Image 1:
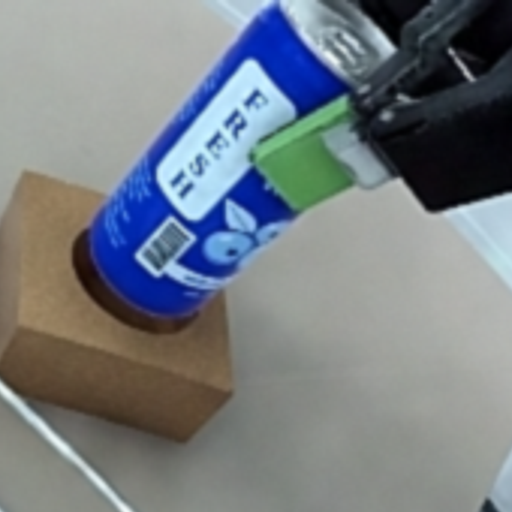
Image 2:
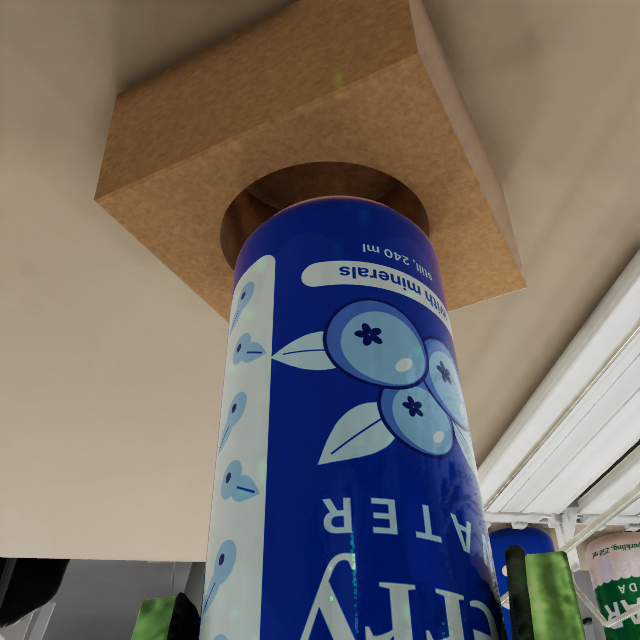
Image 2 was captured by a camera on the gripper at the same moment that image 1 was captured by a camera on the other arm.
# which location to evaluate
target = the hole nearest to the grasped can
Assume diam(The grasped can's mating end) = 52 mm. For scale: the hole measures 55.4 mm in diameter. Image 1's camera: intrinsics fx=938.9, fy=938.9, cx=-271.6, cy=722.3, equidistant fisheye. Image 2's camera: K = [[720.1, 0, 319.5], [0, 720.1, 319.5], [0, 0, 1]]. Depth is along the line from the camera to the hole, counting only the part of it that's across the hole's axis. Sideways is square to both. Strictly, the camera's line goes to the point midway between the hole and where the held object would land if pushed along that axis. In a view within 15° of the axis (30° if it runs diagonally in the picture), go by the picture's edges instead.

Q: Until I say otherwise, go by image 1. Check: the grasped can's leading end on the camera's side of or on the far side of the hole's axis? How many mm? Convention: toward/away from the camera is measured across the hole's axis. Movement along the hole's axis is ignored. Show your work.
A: Image 1: leading end at (142, 266), hole at (137, 276)
Image 2: leading end at (336, 265), hole at (324, 241)
Let g be the gap along the axis, d the offset away from image 1's camera, and s the offset to the right in image 1
s ≈ -0.4 mm
In image 1 it looks 4.5 mm out along the axis: 0.75 g + 0.66 d = 4.5
In image 2 it looks 2.6 mm across the axis (right is positive): -1.0 d = 2.6
Solving: g = 8.3 mm, d = -2.6 mm
=> 2.6 mm to the camera's side

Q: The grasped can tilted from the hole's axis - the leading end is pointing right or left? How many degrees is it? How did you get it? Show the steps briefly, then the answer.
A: Leading end at (142, 266)
50 mm back along its center line: (213, 190)
If it were straight, that would be at (199, 181)
The difference has a component of 16.8 px right
At about 2.98 px/mm, that's 16.8 / 2.98 = 5.6 mm
Its tail end leans asin(5.6 / 50) = 6° that way, so its leading end points left
=> 6 deg left
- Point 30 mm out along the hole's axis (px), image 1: (169, 228)
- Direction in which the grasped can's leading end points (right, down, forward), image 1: [-0.15, 0.15, 0.98]
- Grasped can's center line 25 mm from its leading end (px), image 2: (339, 338)
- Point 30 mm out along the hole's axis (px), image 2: (329, 334)
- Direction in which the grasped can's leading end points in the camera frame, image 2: [-0.01, -0.74, 0.67]
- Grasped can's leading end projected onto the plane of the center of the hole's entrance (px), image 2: (334, 241)
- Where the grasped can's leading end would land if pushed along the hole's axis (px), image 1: (134, 279)

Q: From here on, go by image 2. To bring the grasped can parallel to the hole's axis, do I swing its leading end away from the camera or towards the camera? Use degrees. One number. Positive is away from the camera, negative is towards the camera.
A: -6

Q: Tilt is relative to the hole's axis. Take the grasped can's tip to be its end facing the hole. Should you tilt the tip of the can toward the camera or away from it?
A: toward
